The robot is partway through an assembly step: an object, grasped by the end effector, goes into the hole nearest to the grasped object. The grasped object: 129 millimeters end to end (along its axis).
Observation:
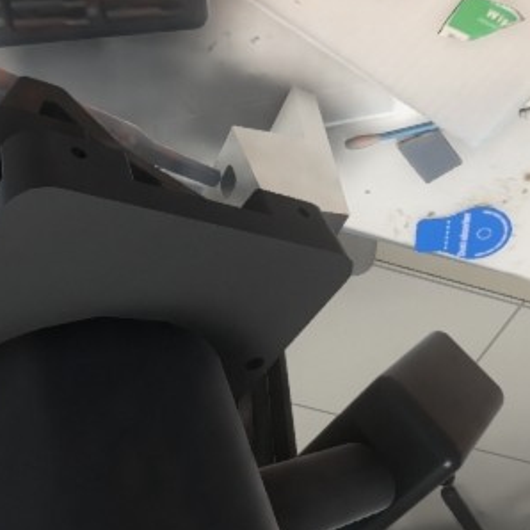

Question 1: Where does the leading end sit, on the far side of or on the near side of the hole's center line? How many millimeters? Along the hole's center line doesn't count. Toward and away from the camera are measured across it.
far side, 2 mm
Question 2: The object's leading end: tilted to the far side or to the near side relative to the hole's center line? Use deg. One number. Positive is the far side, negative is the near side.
-1
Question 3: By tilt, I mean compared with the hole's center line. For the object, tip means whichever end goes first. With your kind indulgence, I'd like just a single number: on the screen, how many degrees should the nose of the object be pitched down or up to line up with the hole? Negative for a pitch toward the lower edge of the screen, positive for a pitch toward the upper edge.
+13°
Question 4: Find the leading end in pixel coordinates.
(218, 179)
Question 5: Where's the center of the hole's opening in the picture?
(228, 181)
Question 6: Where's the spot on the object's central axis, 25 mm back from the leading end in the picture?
(152, 152)
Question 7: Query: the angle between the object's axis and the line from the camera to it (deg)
66°
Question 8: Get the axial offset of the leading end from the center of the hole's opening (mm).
3 mm
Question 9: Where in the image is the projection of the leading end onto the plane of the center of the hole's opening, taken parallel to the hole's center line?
(226, 181)
